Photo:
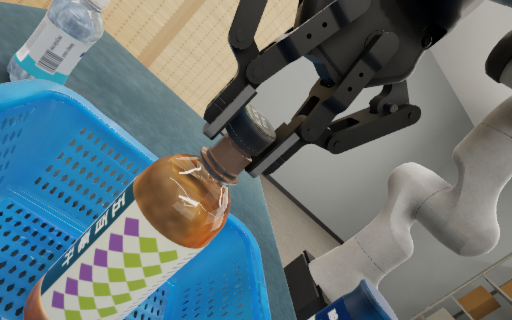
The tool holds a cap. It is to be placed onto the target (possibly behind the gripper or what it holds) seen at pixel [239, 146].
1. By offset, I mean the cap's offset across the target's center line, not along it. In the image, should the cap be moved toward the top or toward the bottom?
Bottom
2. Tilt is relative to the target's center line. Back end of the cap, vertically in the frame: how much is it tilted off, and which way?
2.9°, down
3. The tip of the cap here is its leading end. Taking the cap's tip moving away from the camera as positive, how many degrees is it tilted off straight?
9.9°
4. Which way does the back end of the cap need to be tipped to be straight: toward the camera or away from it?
The back end needs to be tipped away from the camera.
